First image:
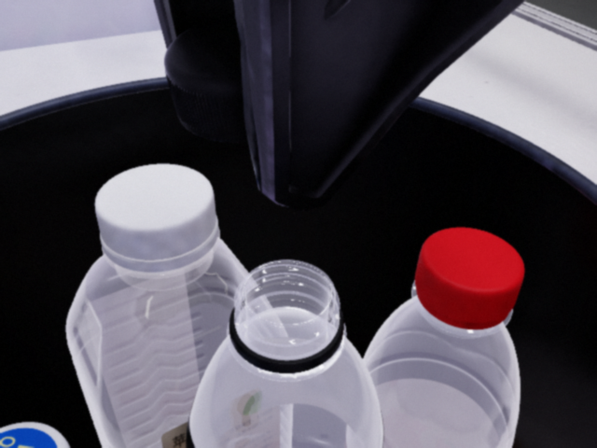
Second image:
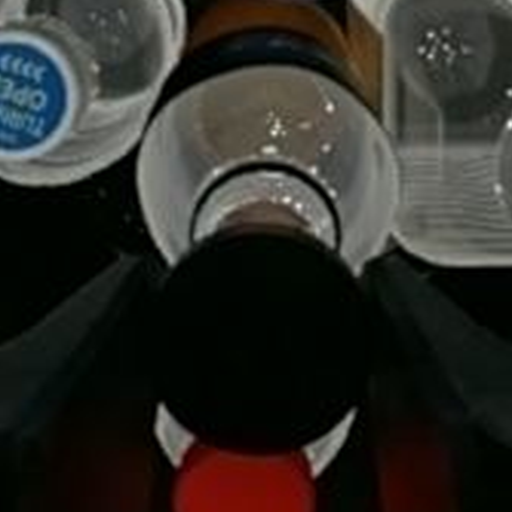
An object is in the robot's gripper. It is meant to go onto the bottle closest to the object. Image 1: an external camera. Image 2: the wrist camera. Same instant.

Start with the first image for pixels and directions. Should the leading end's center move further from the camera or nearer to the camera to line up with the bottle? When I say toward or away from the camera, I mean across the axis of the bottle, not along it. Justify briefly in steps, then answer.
The first image: leading end at (254, 97), bottle at (287, 291)
The second image: leading end at (260, 329), bottle at (263, 256)
Let g be the gap along the axis, d the offset away from the first image's camera, and s the offset to the right in the first image
s ≈ -6.9 mm
In the first image it looks 36.8 mm out along the axis: 0.71 g + 0.7 d + 0.02 s = 36.8
In the second image it looks 0.2 mm across the axis (right is positive): 0.9 d - 0.43 s = 0.2
Solving: g = 55.1 mm, d = -3.1 mm
Final answer: Further
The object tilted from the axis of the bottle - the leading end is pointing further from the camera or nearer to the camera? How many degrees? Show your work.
Leading end at (254, 97)
10 mm back along its center line: (245, 48)
If it were straight, that would be at (253, 46)
The difference has a component of 1.6 px nearer to the camera
At about 2.07 px/mm, that's 1.6 / 2.07 = 0.8 mm
Its rear end leans asin(0.8 / 10) = 5° that way, so its leading end points further from the camera
Final answer: Further, 5°
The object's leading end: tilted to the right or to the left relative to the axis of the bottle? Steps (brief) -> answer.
Leading end at (254, 97)
10 mm back along its center line: (245, 48)
If it were straight, that would be at (253, 46)
The difference has a component of 8.1 px to the left
At about 5.55 px/mm, that's 8.1 / 5.55 = 1.5 mm
Its rear end leans asin(1.5 / 10) = 9° that way, so its leading end points to the right
Final answer: Right
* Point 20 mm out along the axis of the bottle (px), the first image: (288, 229)
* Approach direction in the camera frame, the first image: [-0.02, 0.79, 0.61]
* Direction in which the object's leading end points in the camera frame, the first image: [0.12, 0.73, 0.67]
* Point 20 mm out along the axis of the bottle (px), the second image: (261, 292)
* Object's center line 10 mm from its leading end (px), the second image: (258, 347)
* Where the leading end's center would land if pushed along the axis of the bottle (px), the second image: (267, 218)
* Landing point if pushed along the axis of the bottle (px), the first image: (260, 299)
